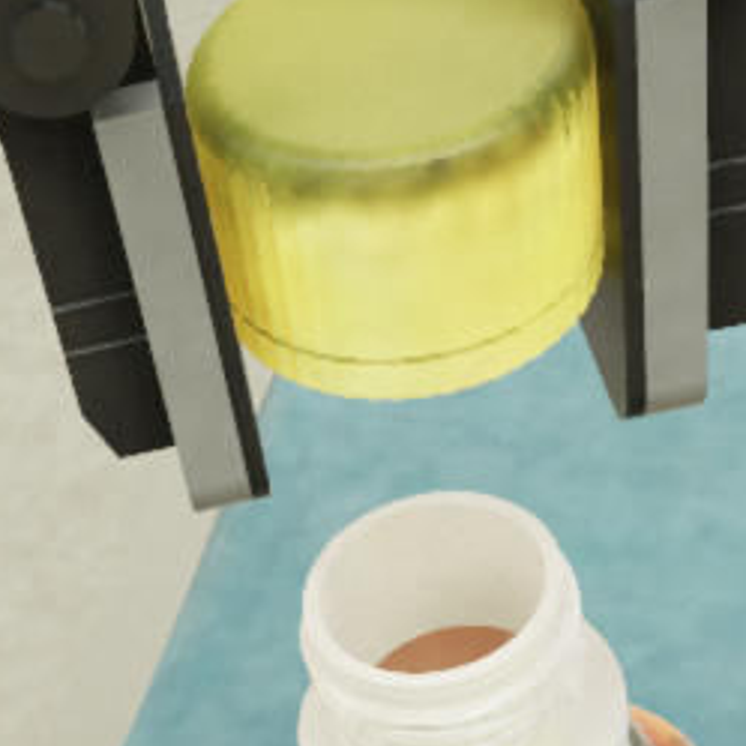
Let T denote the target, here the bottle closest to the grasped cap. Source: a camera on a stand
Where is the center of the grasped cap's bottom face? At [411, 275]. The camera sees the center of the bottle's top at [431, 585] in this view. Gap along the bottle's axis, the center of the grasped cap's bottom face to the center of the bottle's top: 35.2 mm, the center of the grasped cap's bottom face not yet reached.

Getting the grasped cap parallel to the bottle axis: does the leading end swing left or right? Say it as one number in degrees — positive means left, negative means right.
-3

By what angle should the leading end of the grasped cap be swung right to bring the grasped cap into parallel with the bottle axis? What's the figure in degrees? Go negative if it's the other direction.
3

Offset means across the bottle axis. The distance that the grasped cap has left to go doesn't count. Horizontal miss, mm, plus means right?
4 mm

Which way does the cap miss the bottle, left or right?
right
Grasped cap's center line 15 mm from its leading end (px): [392, 116]
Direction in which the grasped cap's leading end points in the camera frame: [0.16, 0.58, 0.80]
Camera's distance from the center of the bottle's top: 20.6 cm
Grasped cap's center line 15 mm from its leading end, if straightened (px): [381, 118]
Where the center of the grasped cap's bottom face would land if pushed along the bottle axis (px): [470, 572]
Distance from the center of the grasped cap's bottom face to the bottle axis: 4 mm
